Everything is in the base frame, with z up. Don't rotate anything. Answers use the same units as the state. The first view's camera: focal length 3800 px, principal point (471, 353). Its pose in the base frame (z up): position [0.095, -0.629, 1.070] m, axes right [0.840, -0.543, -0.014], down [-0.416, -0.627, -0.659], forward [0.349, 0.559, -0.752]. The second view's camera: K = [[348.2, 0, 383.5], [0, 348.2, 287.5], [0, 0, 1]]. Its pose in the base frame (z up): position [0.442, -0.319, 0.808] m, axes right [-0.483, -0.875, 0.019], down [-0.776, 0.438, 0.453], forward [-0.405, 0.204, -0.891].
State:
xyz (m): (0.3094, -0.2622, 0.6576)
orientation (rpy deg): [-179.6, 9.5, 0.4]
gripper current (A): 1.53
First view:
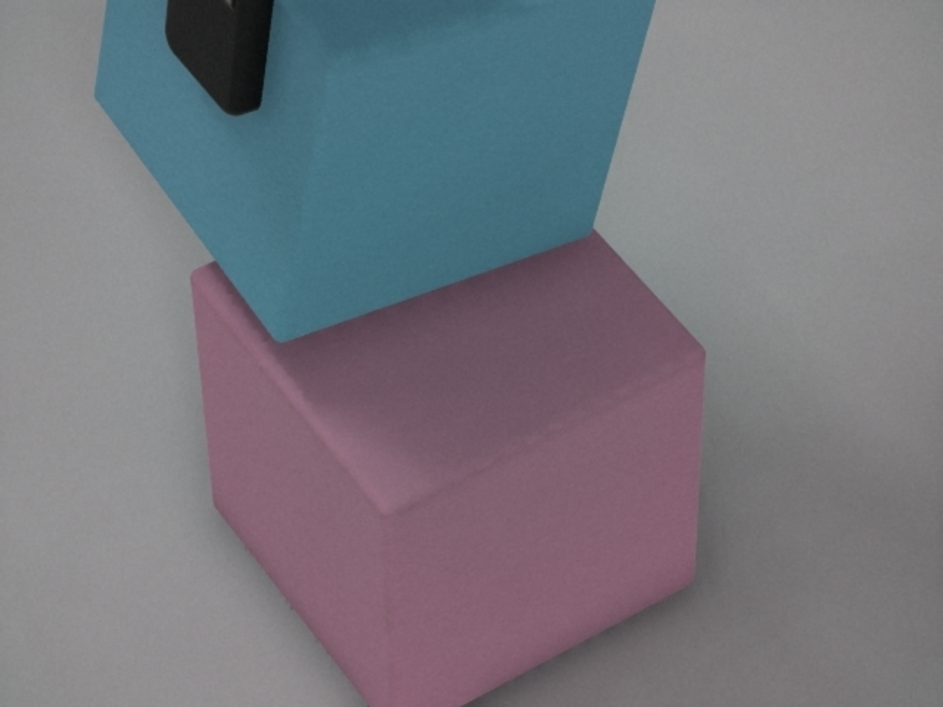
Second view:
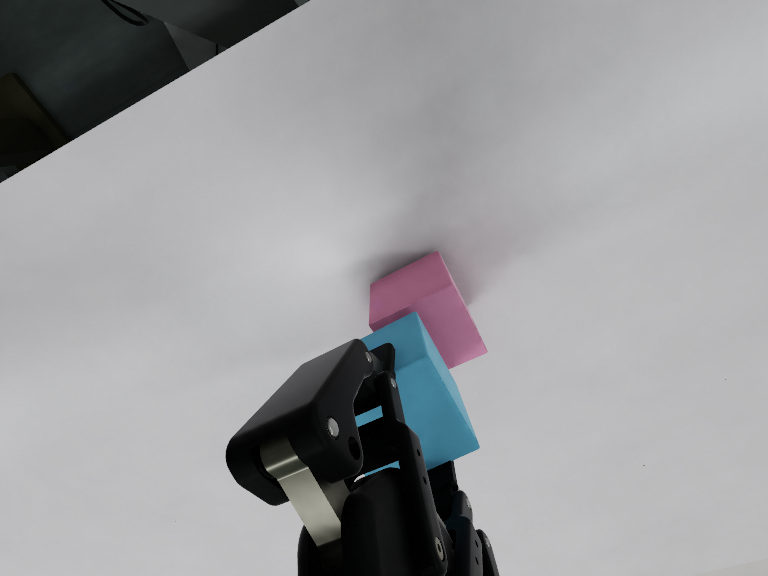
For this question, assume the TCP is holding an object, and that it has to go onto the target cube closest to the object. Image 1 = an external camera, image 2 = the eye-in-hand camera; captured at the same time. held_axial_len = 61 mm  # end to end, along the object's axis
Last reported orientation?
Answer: [-179.6, 9.5, 0.4]
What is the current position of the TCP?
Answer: (0.3094, -0.2622, 0.6576)
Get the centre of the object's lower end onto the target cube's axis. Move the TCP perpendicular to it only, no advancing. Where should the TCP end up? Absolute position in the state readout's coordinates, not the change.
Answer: (0.3116, -0.2896, 0.6576)
